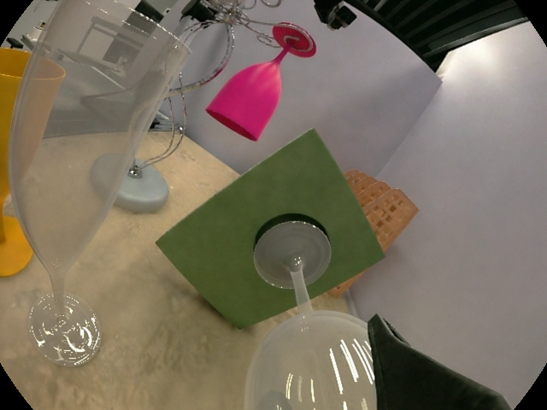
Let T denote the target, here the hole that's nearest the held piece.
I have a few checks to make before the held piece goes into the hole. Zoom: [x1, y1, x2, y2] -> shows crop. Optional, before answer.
[160, 110, 460, 410]
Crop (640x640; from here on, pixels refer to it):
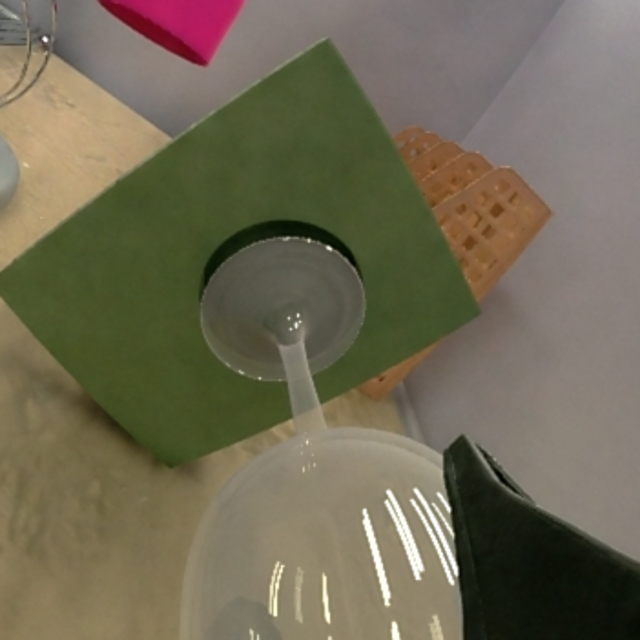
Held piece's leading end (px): (283, 313)
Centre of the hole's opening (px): (281, 297)
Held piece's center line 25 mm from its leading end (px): (291, 346)
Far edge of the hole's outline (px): (287, 363)
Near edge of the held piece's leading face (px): (277, 236)
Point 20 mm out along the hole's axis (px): (283, 322)
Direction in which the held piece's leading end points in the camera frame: [-0.04, -0.29, 0.96]
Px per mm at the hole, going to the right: 2.3
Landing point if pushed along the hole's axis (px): (283, 305)
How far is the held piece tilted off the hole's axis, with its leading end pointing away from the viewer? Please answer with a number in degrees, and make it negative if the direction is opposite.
0.8
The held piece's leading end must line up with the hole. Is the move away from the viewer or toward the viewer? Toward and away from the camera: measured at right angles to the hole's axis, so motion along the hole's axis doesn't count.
Toward
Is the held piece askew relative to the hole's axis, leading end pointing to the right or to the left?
Left
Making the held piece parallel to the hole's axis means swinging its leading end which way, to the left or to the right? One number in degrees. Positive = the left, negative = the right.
-4.5
